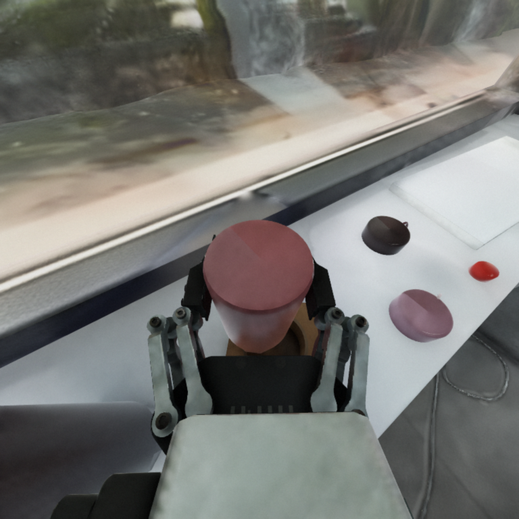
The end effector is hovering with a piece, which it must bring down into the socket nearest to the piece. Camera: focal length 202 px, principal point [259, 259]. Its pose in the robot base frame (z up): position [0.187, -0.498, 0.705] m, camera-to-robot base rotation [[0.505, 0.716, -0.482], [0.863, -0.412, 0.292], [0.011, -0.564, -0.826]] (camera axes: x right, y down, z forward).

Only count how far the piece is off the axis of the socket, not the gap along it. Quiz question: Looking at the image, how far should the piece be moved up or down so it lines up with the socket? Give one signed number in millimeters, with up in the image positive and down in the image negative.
-16.3 mm

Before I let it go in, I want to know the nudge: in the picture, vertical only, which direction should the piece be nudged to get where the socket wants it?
Down

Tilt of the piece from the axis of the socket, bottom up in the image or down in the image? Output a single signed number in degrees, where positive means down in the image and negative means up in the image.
0.2

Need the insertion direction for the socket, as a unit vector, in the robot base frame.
[0.00, 0.00, -1.00]

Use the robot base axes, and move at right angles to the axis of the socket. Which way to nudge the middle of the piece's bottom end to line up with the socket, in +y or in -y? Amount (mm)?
10.5 mm +y

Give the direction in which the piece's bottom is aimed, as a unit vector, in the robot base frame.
[0.00, -0.01, -1.00]

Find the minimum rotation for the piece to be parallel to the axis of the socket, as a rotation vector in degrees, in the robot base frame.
[1, 0, 0]

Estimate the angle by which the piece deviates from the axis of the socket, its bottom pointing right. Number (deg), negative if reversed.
-0.8
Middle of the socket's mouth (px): [275, 342]
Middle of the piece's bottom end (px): [256, 324]
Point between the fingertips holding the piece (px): [257, 236]
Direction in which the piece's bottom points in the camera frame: [-0.02, 0.57, 0.82]
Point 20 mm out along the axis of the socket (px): [276, 338]
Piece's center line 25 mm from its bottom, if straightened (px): [256, 317]
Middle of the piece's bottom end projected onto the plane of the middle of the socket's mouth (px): [256, 327]
